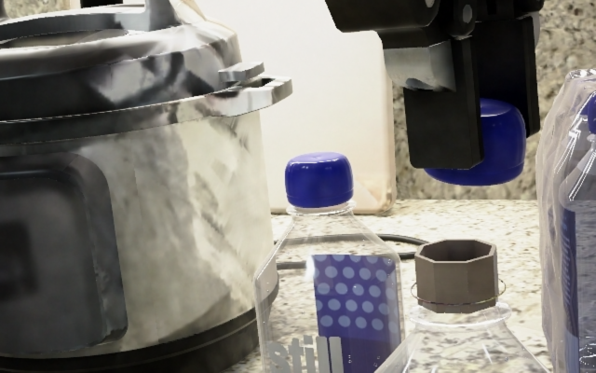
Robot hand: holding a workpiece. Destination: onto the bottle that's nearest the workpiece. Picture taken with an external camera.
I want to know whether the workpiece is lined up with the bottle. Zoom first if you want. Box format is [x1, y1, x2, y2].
[370, 110, 580, 320]
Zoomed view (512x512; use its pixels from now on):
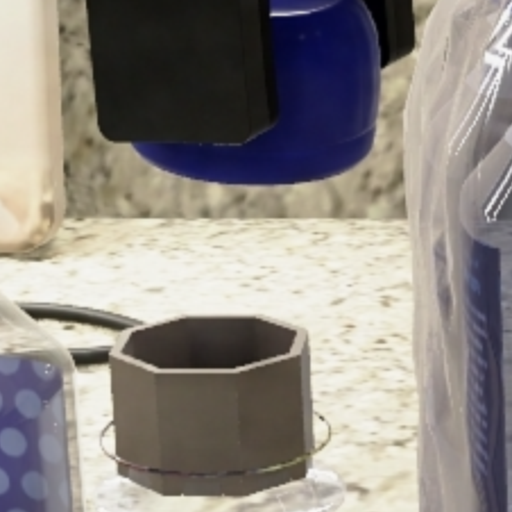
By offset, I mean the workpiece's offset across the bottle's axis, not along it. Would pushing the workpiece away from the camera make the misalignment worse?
Yes
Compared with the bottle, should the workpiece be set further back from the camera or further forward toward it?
Further forward
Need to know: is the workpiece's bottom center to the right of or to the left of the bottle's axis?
Right
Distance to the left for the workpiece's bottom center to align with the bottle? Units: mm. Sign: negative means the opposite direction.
6.7
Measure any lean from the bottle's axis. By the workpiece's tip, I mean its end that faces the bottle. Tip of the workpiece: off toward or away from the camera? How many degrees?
Away, 5°
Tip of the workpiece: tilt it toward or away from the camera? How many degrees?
Toward, 5°
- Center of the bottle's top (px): (208, 341)
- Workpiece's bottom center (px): (249, 148)
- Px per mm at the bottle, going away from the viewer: 2.4
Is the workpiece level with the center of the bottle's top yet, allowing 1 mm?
No
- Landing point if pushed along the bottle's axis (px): (260, 334)
